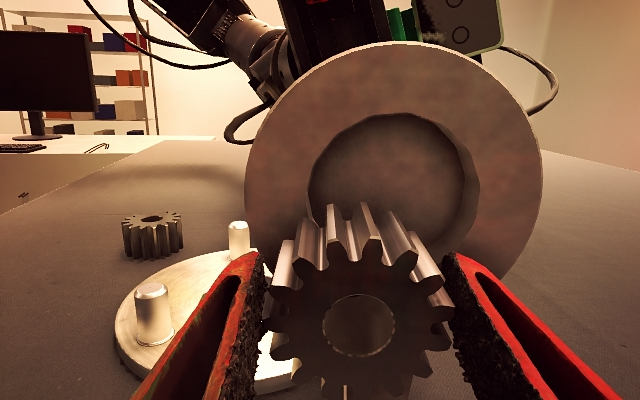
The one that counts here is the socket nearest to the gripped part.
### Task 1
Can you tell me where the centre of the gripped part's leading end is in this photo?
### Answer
(350, 272)
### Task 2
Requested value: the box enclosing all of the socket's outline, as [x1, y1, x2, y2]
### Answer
[305, 113, 478, 279]
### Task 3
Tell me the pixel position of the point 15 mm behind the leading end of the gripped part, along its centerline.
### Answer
(354, 301)
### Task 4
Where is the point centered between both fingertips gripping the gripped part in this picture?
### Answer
(351, 283)
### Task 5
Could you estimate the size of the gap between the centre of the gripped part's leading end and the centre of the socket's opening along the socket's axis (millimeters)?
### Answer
3
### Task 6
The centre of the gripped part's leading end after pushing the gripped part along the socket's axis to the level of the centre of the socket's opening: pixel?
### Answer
(349, 267)
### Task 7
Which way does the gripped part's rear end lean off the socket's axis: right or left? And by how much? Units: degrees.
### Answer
0 degrees
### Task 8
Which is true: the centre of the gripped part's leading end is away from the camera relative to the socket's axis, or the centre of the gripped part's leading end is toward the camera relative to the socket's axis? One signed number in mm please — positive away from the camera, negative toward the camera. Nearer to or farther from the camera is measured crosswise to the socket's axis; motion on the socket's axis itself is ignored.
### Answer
16
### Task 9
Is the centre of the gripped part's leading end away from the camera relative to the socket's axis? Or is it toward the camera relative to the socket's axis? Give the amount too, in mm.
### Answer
16 mm away
